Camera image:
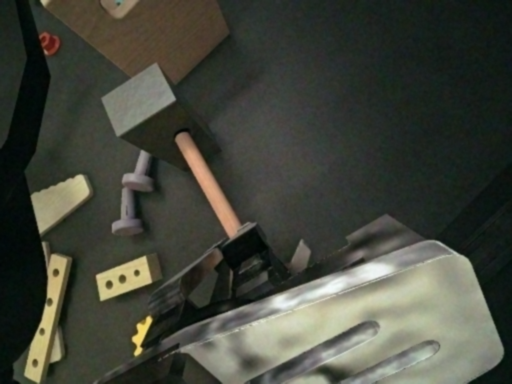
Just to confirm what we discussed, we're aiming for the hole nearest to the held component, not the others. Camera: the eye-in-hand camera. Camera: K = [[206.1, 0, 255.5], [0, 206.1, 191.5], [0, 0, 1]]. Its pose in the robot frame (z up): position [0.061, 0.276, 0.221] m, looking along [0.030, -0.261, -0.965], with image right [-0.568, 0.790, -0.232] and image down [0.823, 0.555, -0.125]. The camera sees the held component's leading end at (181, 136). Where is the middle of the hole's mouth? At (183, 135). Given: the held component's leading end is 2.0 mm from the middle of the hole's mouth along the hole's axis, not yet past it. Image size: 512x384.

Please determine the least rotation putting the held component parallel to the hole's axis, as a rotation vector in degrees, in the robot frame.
[3, -1, -2]

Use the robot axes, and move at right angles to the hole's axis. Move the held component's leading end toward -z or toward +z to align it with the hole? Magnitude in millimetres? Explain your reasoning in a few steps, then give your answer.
Move to the right ≈ 1.6 mm, along [-0.86, 0.40, -0.33]
Move away from the viewer ≈ 2.0 mm, along [0.30, -0.14, -0.94]
z: 1.6 × -0.33 + 2.0 × -0.94 = -2.4 mm
Final answer: 2.4 mm -z

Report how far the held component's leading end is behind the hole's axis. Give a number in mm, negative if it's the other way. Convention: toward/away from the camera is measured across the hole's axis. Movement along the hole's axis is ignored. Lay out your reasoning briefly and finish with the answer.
Leading end at (181, 136), hole at (183, 135)
Gap along the axis ≈ 2.0 mm
Pushed straight in, it lands at (181, 134)
Its miss has a component of 1.4 px toward the viewer
Scale that way ≈ 0.7 px/mm
Offset = 1.4 / 0.7 = 2.0 mm
Final answer: -2.0

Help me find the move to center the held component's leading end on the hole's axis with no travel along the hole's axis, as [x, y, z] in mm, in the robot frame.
[-0.8, 0.4, -2.4]

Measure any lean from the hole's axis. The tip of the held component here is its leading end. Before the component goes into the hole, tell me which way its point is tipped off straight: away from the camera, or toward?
Toward

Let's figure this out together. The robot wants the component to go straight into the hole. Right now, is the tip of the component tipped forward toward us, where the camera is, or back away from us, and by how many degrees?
Forward toward us, 2 degrees.

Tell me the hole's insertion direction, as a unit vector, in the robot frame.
[-0.42, -0.91, 0.00]

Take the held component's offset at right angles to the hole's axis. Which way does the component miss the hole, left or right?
left

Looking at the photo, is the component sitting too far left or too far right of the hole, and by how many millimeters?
Too far left, 1.6 mm

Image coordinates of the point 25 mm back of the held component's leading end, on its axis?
(195, 159)

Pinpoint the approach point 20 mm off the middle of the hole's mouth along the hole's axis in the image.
(192, 153)

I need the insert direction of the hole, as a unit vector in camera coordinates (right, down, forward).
[-0.48, -0.85, 0.22]

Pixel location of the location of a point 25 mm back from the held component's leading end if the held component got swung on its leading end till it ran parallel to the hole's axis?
(193, 159)

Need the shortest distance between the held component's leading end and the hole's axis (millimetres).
2.6
